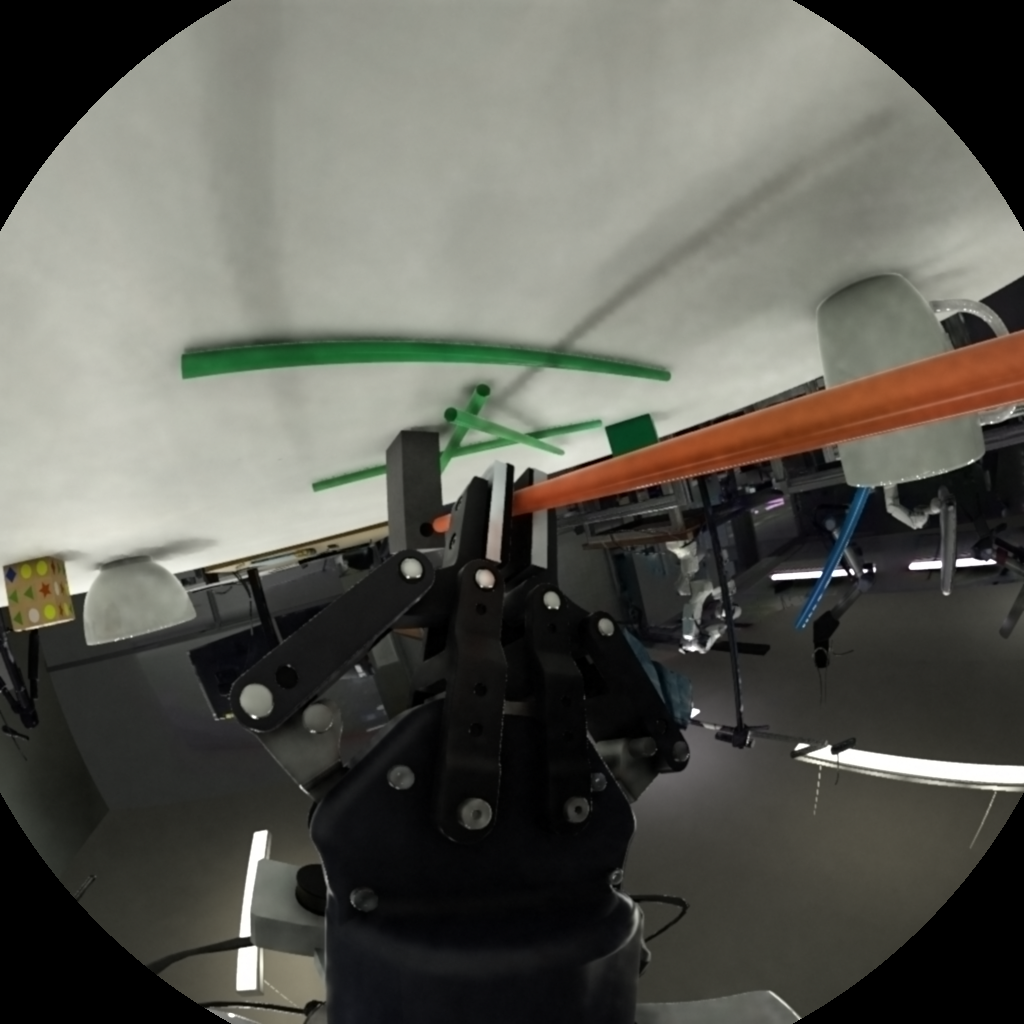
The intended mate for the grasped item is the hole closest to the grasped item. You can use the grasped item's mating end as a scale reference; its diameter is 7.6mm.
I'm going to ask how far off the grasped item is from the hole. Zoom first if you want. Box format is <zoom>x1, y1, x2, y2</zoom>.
<zoom>380, 470, 480, 570</zoom>
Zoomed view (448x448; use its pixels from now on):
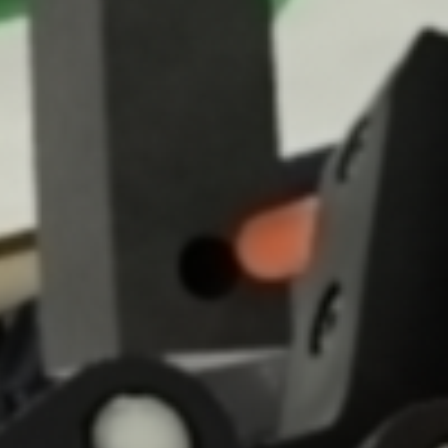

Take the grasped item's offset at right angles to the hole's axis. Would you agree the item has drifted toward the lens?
No

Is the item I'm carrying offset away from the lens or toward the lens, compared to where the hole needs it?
It's offset away from the lens.

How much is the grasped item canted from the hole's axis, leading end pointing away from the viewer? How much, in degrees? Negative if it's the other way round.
5.1

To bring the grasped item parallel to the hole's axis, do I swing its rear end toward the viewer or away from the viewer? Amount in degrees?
5.1° away

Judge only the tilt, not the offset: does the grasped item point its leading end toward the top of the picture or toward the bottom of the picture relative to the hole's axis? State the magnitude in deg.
1.1° up

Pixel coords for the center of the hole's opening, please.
[209, 267]

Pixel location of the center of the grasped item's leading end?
[268, 246]

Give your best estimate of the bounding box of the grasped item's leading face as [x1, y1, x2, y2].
[238, 214, 298, 278]

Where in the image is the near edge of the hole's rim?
[179, 278]

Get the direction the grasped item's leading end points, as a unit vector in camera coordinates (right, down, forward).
[-0.43, 0.10, 0.90]

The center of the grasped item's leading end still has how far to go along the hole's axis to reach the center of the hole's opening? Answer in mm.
14.3 mm

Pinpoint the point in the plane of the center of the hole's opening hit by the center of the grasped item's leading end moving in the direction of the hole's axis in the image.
[231, 259]

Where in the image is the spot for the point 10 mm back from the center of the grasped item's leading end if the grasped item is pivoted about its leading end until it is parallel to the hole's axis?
[297, 235]

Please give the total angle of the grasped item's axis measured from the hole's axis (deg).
5.2
